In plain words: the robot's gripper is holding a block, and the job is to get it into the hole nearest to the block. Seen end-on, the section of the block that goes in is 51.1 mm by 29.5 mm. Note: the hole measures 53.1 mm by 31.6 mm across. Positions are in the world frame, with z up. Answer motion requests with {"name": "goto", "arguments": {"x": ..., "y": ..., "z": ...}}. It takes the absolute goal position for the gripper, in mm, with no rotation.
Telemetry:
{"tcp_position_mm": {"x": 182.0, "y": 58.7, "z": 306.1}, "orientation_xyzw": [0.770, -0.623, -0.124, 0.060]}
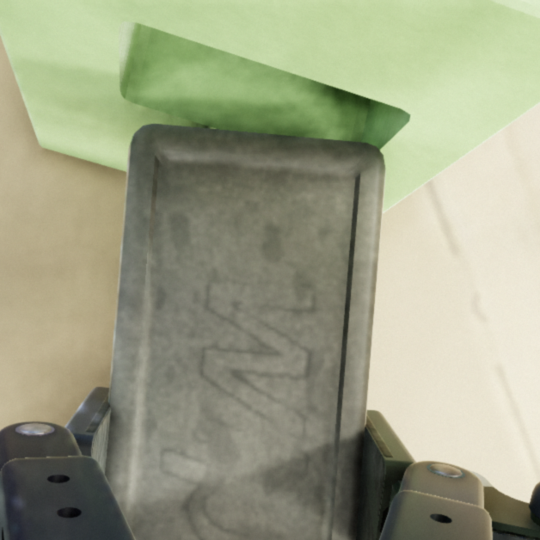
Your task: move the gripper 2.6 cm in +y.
{"name": "goto", "arguments": {"x": 182.0, "y": 84.7, "z": 306.1}}
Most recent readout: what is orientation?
[0.770, -0.623, -0.124, 0.060]
